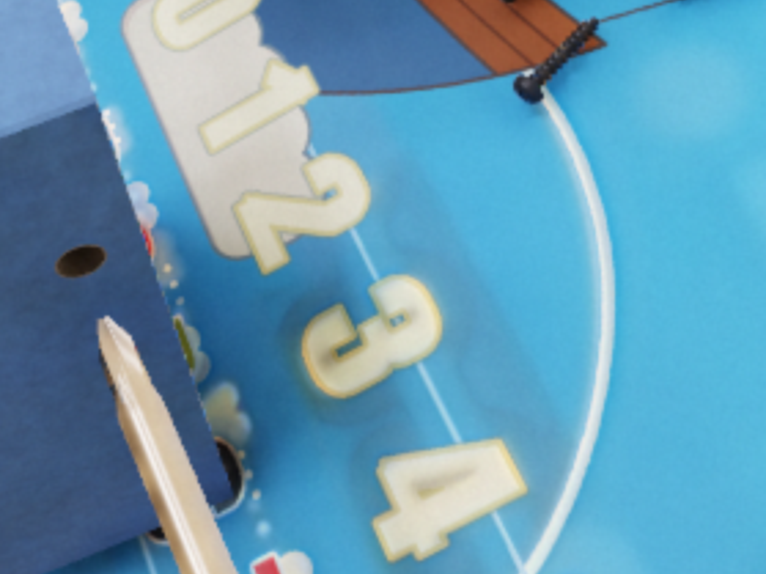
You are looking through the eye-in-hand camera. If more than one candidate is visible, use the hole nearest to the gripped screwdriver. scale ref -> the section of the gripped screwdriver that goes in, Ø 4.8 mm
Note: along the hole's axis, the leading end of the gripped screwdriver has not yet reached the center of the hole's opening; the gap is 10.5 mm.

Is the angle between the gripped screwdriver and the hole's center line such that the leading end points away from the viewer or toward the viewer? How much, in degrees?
toward, 5 degrees
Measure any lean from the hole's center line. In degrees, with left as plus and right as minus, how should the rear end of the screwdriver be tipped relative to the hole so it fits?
+3°
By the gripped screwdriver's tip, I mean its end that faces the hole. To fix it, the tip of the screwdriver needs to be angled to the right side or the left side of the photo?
It needs to be angled to the right side.
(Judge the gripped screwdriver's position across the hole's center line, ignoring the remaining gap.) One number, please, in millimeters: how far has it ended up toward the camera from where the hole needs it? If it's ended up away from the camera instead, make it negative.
+4.4 mm
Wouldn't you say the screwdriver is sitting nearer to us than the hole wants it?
Yes
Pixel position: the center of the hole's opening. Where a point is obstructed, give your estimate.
(80, 261)
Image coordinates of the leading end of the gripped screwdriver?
(102, 319)
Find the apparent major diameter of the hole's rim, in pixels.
51 px
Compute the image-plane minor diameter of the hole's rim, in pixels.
28 px
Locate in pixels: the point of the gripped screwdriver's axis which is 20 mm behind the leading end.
(176, 496)
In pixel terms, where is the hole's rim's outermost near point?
(76, 248)
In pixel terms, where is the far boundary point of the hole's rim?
(85, 274)
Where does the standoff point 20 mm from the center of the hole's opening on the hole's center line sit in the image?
(136, 417)
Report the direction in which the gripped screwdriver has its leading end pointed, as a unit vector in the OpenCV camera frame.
[-0.39, -0.78, 0.50]
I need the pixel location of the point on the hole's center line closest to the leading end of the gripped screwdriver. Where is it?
(109, 340)
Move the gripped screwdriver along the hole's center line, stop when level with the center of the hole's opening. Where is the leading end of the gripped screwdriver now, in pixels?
(74, 239)
